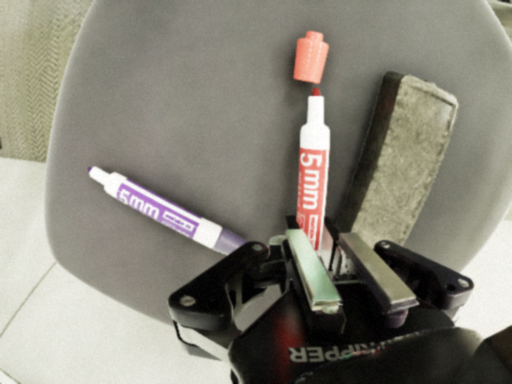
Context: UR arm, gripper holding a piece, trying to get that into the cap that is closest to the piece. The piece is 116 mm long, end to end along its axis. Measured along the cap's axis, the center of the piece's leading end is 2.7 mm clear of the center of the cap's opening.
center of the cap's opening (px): (306, 81)
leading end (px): (316, 87)
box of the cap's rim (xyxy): [295, 78, 317, 83]
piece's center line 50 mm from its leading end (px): (313, 172)
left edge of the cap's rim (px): (295, 78)
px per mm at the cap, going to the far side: 0.0
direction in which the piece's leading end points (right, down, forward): [-0.01, -0.95, -0.31]
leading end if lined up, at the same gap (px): (305, 85)
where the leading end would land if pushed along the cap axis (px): (316, 83)

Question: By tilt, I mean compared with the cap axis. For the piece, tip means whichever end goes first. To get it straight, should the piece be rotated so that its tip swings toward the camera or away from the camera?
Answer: Toward the camera

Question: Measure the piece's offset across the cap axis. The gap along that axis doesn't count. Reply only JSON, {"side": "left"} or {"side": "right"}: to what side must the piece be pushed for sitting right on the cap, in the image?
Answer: {"side": "left"}

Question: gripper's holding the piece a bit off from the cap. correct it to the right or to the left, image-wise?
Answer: to the left
